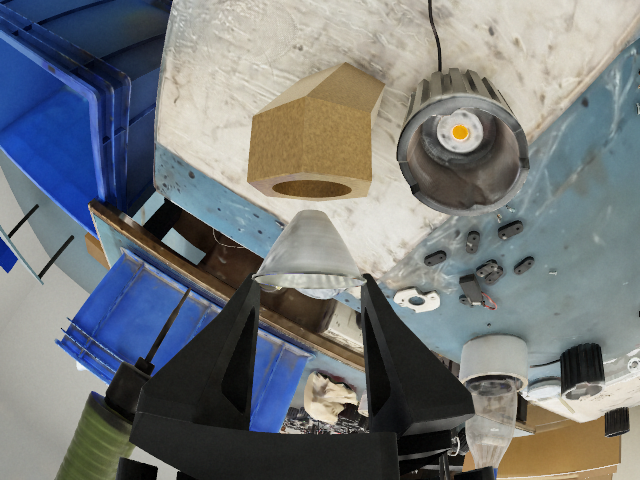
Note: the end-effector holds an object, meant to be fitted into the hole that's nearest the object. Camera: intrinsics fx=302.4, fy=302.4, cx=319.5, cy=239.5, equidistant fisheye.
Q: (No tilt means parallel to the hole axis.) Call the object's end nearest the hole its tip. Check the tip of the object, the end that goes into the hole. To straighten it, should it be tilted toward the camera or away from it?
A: Toward the camera
